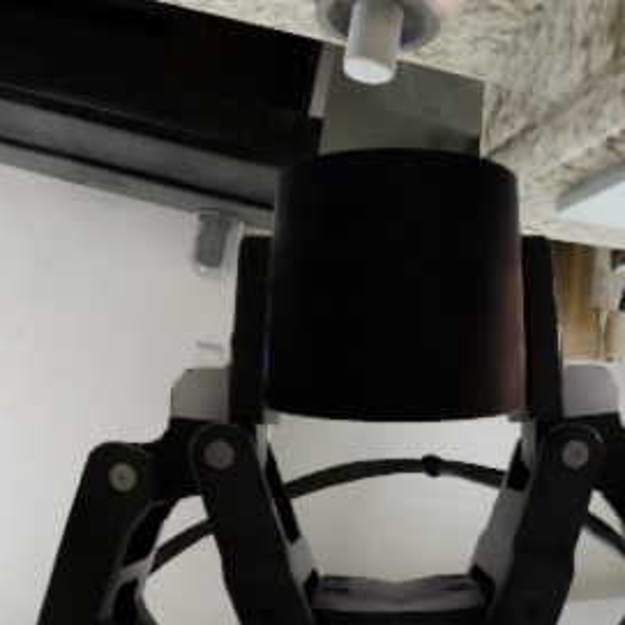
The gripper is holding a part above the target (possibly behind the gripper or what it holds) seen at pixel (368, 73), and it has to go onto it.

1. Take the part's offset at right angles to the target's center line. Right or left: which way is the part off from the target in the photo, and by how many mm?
Right, 9.6 mm

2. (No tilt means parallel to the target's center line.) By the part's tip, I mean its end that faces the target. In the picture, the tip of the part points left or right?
left
